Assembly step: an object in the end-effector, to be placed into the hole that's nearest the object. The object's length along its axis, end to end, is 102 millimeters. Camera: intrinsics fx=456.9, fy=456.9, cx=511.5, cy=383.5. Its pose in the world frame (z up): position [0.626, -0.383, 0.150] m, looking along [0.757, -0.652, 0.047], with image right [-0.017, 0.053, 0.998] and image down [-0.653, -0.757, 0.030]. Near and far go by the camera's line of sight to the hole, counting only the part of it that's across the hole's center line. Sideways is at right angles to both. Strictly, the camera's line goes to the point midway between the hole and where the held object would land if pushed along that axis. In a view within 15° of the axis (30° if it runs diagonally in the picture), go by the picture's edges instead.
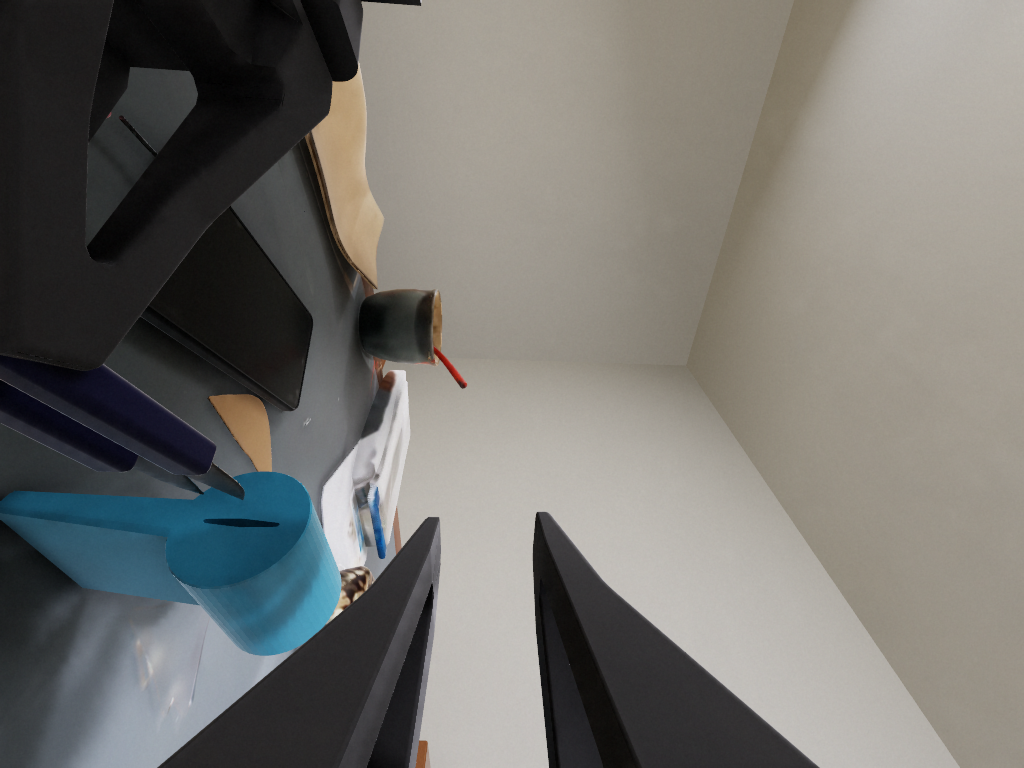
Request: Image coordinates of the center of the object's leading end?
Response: (223, 496)

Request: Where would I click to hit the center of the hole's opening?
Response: (241, 522)

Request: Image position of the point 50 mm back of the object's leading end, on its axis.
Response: (105, 425)

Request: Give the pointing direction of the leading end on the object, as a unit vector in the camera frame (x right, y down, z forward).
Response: [-0.10, 0.48, 0.87]

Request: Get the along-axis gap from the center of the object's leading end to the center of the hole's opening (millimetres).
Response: 14.3 mm

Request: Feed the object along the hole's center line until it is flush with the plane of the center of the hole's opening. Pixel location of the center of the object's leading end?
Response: (240, 524)

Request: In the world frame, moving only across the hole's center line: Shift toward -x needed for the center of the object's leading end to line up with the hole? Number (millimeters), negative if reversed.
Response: -0.7

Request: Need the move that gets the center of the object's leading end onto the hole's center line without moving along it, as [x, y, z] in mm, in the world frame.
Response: [0.7, 0.0, -0.1]

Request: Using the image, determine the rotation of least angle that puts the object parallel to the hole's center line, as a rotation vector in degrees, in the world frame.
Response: [-3, 0, -20]

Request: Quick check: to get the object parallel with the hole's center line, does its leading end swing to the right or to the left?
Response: Left

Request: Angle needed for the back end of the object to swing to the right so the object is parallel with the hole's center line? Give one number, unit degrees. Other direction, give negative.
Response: +12

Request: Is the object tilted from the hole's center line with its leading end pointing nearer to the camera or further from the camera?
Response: Further
